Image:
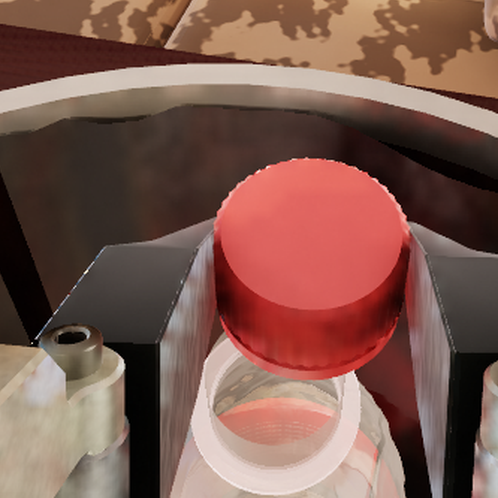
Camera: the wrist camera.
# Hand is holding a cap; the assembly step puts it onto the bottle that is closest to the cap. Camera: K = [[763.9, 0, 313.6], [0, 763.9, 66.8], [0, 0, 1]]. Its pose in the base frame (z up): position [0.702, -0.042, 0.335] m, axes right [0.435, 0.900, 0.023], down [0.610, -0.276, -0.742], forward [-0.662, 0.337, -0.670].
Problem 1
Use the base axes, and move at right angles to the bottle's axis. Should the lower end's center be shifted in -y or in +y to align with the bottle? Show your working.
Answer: Move right ≈ -5.8 mm, along [0.42, 0.91, 0.00]
Move away from the camera ≈ -3.7 mm, along [-0.91, 0.42, 0.00]
y: -5.8 × 0.91 + -3.7 × 0.42 = -6.8 mm
Answer: -y
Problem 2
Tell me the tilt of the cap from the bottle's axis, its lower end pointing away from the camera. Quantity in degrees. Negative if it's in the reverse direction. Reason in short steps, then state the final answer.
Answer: If it were straight, the cap would be seen about 32° from end-on
It's seen about 31° from end-on
Its rear end leans 32 - 31 = 1° toward the camera, so its lower end points away from the camera
Answer: 1
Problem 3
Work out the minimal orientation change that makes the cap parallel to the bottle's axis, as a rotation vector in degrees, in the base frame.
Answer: [0, 0, 0]
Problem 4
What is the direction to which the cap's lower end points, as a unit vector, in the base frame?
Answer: [-0.01, 0.00, -1.00]
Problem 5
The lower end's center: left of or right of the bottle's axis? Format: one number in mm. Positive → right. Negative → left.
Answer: 5.8
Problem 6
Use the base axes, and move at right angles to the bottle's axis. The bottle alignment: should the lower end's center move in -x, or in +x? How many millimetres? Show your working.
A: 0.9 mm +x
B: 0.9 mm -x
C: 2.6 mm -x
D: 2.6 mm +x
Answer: Move right ≈ -5.8 mm, along [0.42, 0.91, 0.00]
Move away from the camera ≈ -3.7 mm, along [-0.91, 0.42, 0.00]
x: -5.8 × 0.42 + -3.7 × -0.91 = 0.9 mm
Answer: A
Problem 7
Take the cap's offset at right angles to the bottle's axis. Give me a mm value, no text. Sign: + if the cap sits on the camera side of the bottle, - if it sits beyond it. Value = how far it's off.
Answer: -3.7
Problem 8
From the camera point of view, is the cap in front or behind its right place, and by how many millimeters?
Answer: Behind, 3.7 mm
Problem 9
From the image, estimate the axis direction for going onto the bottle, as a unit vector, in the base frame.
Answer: [0.00, 0.00, -1.00]
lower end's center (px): [309, 290]
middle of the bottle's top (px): [275, 399]
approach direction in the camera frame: [-0.02, 0.74, 0.67]
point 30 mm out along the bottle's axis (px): [273, 316]
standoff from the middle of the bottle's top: 31.8 mm
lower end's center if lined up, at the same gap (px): [273, 311]
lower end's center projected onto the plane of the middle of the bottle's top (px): [306, 380]
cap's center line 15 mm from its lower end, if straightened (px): [310, 237]
